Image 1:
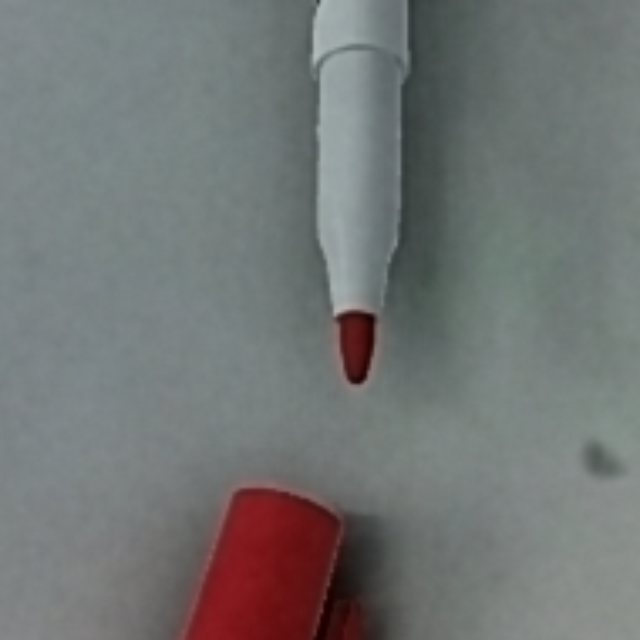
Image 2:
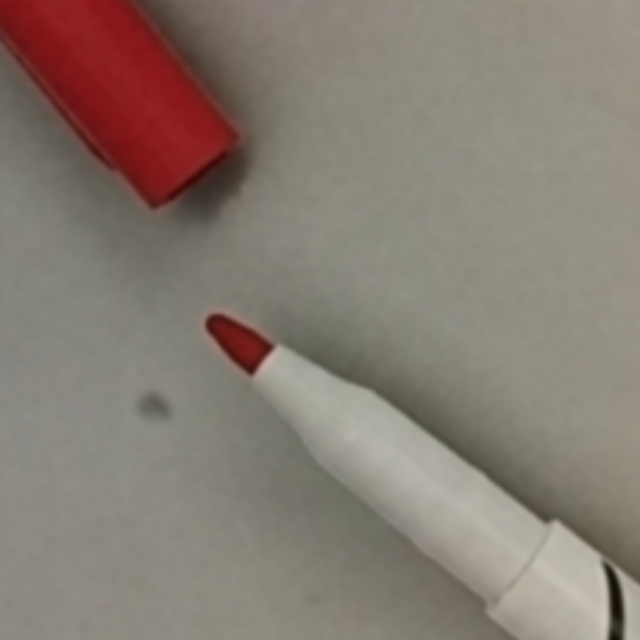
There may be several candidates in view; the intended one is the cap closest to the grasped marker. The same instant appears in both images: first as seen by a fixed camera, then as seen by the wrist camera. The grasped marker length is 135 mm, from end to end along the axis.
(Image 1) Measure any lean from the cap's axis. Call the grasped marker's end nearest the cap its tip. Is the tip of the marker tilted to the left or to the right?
The tip is tilted to the right.

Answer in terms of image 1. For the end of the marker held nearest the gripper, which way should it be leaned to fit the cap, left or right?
right

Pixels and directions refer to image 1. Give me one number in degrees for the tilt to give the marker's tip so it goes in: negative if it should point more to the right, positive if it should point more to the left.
+14°

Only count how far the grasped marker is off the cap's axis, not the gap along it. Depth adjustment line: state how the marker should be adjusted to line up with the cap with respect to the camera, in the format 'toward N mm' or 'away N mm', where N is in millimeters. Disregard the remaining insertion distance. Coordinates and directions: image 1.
away 8.0 mm

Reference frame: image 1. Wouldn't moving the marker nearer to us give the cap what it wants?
No

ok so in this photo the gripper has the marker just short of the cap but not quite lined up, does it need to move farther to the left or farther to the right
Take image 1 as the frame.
farther to the left

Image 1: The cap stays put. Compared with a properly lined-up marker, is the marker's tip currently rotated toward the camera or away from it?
The tip is rotated 2° toward the camera.
